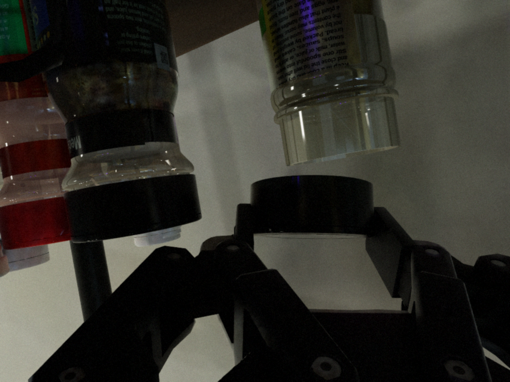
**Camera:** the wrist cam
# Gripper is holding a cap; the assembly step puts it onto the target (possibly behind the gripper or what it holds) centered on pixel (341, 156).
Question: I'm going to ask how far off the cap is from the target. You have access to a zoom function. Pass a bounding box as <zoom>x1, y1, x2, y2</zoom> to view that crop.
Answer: <zoom>140, 0, 430, 290</zoom>
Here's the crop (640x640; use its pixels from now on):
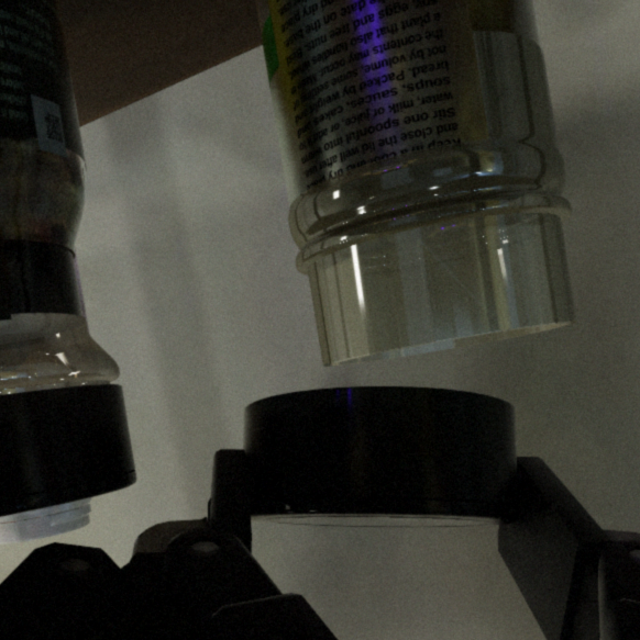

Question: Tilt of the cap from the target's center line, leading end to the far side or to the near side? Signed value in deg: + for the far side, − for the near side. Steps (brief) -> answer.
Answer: If it were straight, the cap would be seen about 92° from end-on
It's seen about 80° from end-on
Its rear end leans 92 - 80 = 12° to the near side, so its leading end points to the far side
So: 12

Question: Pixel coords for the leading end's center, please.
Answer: (376, 412)

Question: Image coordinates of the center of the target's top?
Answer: (445, 345)

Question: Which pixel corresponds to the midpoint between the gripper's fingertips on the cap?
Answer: (372, 493)

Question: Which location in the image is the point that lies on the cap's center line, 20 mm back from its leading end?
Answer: (376, 511)

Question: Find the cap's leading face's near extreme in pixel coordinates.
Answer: (369, 385)

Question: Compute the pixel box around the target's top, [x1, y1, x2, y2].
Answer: [331, 323, 570, 365]

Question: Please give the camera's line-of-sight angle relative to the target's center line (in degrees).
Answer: 88°

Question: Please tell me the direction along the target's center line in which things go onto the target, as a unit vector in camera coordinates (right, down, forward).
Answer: [-0.16, -0.99, -0.01]

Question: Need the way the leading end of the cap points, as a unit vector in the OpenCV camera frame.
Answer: [0.02, -0.99, 0.16]

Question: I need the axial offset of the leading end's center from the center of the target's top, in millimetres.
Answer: 11.3 mm

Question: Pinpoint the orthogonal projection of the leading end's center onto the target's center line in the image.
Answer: (454, 400)

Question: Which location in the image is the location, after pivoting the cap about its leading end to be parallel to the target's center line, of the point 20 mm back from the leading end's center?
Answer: (391, 509)

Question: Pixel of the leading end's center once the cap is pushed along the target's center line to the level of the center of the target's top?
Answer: (367, 358)

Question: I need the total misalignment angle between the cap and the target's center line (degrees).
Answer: 15°
